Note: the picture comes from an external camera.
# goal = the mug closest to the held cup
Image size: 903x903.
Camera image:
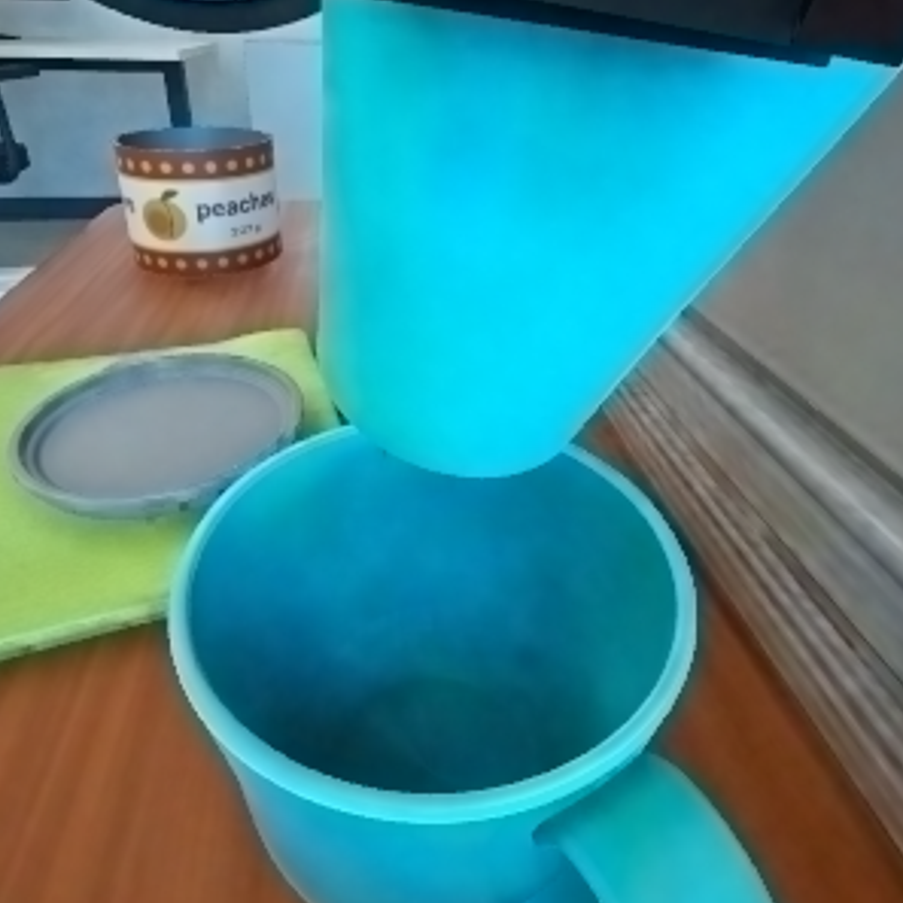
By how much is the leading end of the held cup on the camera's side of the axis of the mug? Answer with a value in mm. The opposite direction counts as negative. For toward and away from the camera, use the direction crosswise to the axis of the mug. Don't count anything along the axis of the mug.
-5.7
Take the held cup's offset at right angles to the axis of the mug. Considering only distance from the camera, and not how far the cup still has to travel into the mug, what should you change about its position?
Move it closer to the camera
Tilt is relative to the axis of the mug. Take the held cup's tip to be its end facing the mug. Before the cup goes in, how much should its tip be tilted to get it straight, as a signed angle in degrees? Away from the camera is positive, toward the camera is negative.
-17°
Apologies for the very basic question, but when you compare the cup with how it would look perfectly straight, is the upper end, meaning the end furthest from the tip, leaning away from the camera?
No
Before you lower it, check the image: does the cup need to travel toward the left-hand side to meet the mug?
Yes
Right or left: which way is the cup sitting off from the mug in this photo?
right
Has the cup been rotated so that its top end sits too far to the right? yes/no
yes
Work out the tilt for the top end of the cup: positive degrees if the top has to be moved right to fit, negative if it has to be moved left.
-14°
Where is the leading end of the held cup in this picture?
(452, 367)
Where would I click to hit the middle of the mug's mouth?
(436, 545)
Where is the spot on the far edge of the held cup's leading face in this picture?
(462, 285)
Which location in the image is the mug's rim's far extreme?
(441, 418)
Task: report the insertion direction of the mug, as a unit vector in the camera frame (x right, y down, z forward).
[-0.03, 0.90, 0.43]
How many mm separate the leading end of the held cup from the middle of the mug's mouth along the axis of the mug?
20.4 mm
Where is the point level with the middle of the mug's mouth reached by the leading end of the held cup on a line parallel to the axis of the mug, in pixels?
(448, 512)
